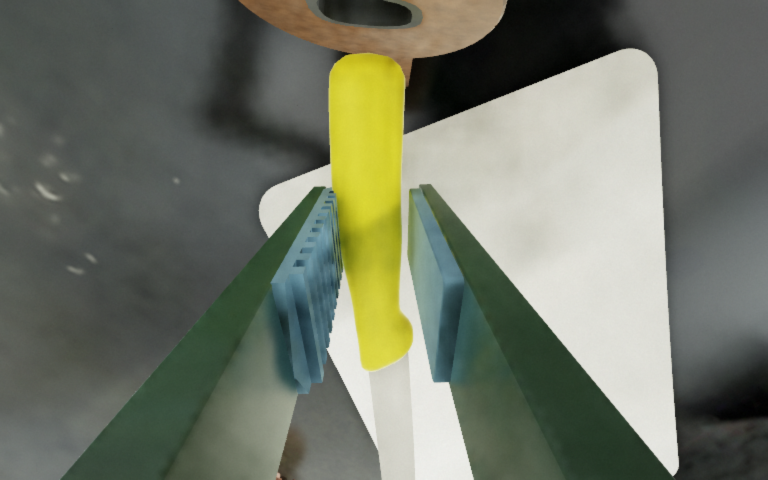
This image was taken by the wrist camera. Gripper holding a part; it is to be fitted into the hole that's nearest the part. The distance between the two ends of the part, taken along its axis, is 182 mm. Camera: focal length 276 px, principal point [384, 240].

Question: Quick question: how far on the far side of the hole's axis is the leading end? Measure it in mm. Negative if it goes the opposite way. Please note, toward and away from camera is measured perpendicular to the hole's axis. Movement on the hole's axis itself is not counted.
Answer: 0.4

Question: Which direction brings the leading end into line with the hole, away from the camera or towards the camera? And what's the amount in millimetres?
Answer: towards, 0.4 mm

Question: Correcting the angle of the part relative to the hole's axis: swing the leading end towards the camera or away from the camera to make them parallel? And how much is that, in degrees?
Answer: towards, 2°

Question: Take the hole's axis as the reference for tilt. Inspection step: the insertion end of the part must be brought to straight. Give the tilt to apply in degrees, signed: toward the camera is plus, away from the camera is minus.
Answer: 2°

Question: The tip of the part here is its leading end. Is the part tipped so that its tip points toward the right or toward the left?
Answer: Its tip points toward the left.

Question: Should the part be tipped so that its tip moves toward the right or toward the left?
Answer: Its tip should move toward the right.

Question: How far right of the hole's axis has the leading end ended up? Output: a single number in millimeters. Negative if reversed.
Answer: 0.1

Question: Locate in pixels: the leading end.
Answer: [362, 53]

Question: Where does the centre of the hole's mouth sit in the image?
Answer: [365, 12]

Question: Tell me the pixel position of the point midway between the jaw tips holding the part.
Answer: [373, 224]

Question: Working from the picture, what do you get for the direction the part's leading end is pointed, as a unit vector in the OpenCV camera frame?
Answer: [-0.05, -0.96, -0.27]

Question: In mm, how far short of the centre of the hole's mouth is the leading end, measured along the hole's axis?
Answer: 8.3 mm

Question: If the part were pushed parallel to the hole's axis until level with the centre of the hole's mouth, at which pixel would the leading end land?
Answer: [365, 13]
